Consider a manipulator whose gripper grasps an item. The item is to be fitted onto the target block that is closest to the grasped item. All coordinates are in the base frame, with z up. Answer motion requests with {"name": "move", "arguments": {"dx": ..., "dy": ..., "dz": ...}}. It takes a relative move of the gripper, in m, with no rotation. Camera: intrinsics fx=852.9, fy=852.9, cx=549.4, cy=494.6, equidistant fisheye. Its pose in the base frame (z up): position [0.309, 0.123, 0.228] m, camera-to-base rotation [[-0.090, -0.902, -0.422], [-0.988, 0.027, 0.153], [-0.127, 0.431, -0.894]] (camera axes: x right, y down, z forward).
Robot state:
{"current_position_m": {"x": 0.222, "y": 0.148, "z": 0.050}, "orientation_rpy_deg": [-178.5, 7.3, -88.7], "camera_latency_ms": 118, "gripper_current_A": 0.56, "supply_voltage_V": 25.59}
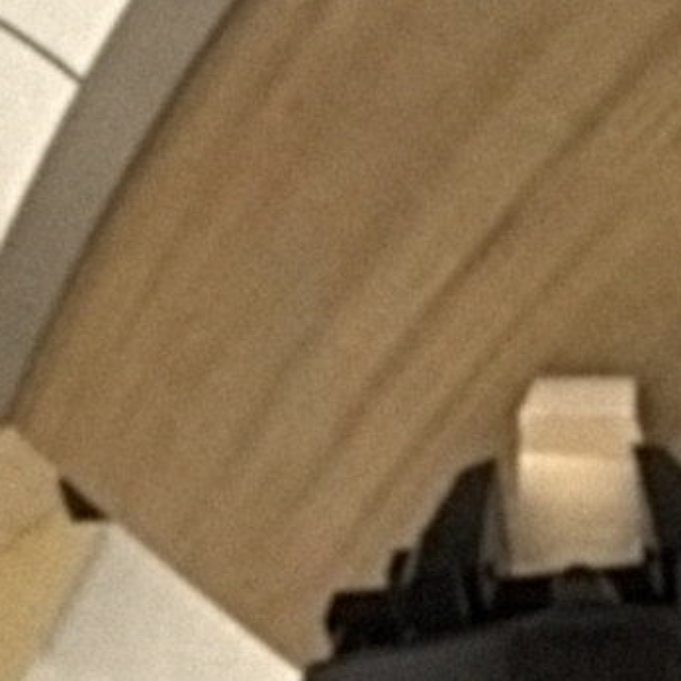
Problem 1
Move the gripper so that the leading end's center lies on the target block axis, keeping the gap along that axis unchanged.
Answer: {"name": "move", "arguments": {"dx": 0.000, "dy": 0.000, "dz": 0.000}}
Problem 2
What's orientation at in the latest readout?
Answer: [-178.5, 7.3, -88.7]
